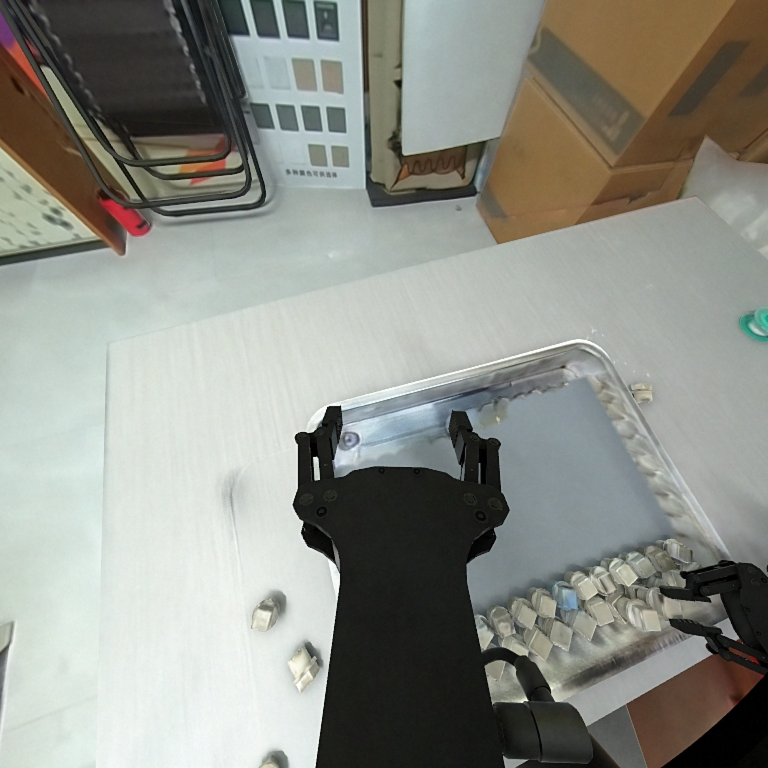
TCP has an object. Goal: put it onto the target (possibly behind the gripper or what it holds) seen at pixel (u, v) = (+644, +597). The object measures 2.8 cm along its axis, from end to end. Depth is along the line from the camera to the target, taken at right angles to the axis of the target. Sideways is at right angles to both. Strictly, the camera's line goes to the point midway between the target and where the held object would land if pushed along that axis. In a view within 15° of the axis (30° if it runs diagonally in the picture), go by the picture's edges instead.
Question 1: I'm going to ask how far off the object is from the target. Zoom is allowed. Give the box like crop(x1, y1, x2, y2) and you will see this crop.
crop(590, 540, 690, 640)
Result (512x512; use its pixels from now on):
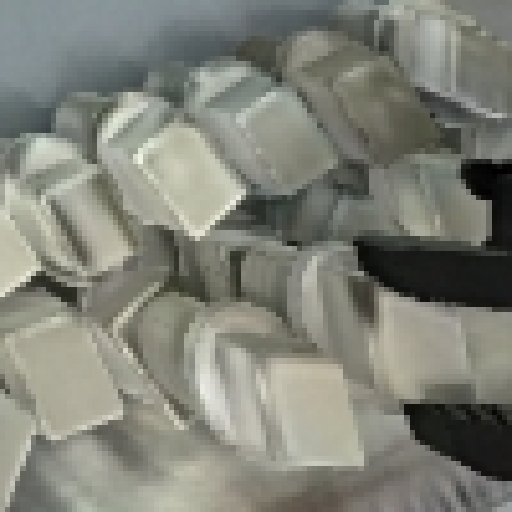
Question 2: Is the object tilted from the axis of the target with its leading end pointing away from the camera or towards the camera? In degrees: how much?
1° away
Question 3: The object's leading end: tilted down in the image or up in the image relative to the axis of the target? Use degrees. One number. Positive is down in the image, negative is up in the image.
1
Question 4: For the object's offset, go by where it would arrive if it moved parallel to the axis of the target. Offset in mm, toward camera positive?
2.3 mm
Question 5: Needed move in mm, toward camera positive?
-2.3 mm
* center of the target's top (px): [279, 293]
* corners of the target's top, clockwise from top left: [222, 245], [302, 239], [337, 342], [256, 349]
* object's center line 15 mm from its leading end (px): [352, 321]
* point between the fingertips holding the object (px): [392, 345]
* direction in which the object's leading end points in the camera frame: [-0.03, 0.39, 0.92]
